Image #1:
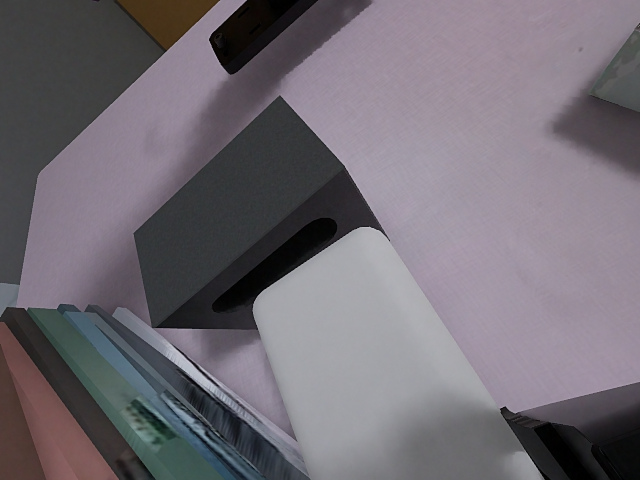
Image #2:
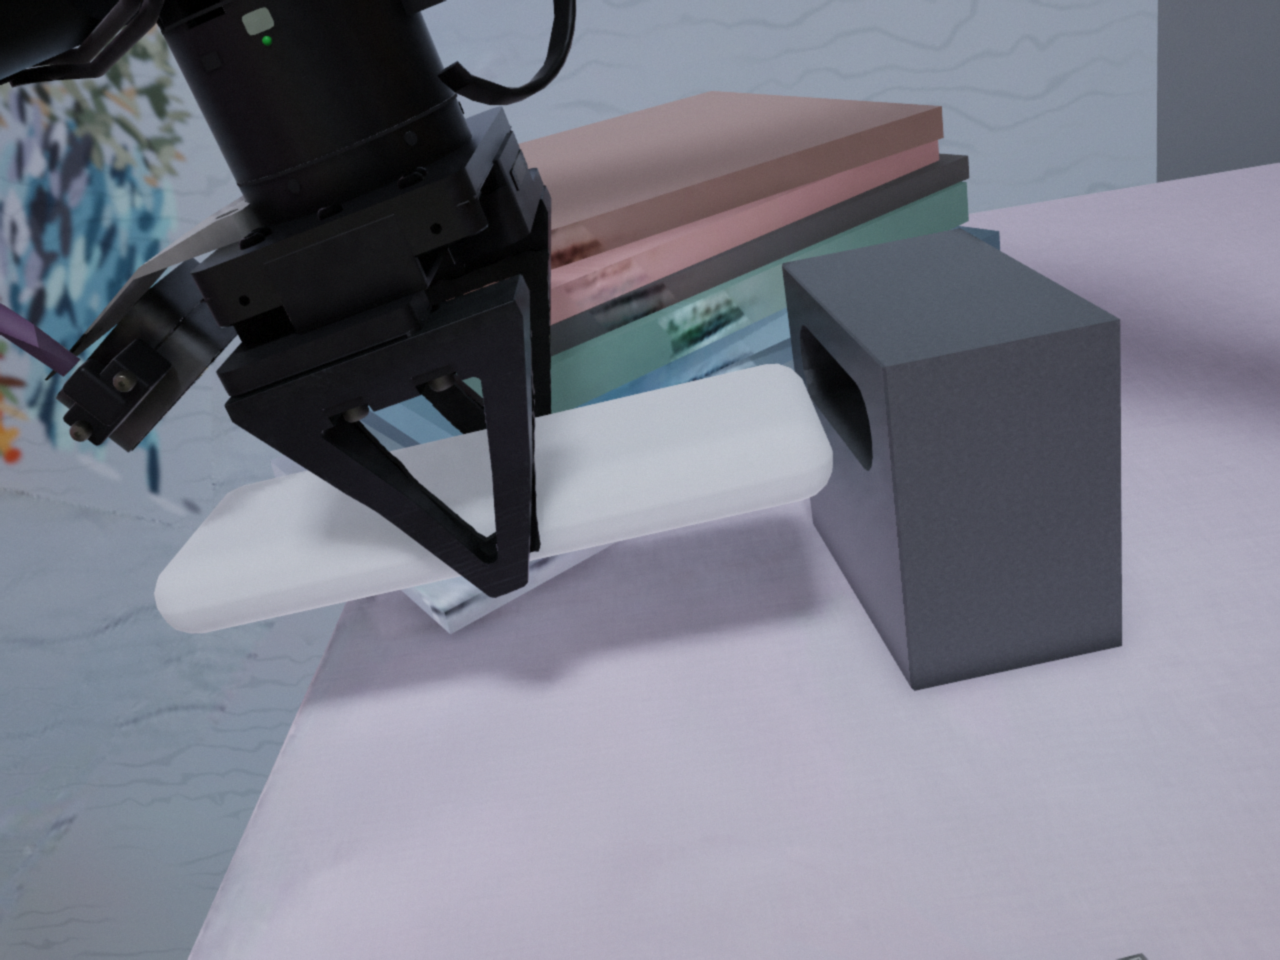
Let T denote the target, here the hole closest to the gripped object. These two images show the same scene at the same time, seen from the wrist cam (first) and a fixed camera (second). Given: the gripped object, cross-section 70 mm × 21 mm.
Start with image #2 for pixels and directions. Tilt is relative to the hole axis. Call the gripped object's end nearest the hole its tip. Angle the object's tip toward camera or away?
away
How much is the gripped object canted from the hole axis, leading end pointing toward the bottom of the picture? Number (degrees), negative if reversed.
-1.4
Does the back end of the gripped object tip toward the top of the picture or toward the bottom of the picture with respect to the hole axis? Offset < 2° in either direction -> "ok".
ok
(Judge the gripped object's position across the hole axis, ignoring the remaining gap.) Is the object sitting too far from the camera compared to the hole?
No
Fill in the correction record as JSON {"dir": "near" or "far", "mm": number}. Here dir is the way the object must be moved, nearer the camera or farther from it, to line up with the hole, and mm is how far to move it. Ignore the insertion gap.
{"dir": "far", "mm": 14.8}
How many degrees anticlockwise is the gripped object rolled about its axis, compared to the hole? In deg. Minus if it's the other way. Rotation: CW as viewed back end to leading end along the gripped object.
3.3
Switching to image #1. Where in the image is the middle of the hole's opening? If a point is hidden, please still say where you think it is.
(275, 269)
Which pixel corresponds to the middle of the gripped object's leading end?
(309, 262)
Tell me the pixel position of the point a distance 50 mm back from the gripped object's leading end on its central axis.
(363, 373)
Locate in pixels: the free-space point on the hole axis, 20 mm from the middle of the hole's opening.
(293, 304)
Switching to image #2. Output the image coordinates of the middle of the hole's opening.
(833, 393)
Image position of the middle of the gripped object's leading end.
(819, 419)
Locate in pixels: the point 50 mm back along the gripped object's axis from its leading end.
(639, 460)
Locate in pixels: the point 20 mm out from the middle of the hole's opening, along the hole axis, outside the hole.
(764, 407)
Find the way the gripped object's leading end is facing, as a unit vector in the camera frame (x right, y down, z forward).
[0.97, -0.22, -0.08]
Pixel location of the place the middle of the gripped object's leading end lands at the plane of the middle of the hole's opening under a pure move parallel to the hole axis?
(849, 413)
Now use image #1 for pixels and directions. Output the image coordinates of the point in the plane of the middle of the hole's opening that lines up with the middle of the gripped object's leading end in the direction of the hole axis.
(300, 248)
